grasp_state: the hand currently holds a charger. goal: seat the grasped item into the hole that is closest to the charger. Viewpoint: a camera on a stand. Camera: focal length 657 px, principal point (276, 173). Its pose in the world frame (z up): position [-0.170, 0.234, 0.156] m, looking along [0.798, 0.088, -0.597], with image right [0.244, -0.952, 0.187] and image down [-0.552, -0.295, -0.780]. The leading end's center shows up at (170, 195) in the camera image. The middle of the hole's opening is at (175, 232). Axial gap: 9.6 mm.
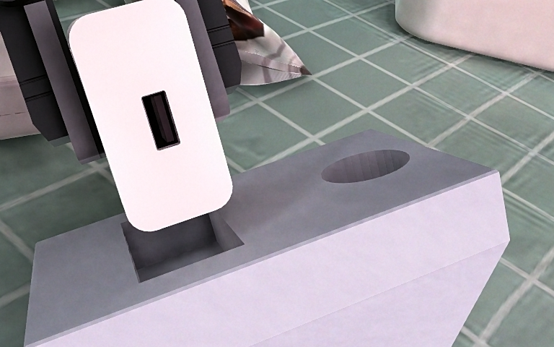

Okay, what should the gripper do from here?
Shift the charger 2 mm left and 3 mm toward the camera. Then guide it straight in.

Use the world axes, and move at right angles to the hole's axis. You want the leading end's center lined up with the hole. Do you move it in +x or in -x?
-x

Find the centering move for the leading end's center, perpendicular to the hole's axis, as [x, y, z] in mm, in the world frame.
[-3.1, 0.4, 0.6]

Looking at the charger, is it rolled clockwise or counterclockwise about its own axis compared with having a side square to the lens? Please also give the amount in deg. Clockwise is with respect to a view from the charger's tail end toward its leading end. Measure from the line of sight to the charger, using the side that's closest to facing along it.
4 deg counterclockwise

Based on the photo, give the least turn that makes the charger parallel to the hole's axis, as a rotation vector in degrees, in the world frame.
[0, 0, 0]

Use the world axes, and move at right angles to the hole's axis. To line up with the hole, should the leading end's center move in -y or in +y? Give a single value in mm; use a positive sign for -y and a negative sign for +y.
0
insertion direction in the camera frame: [0.25, 0.93, 0.29]
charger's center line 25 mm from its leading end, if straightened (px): (142, 106)
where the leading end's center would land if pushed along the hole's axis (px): (180, 227)
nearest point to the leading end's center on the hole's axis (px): (165, 199)
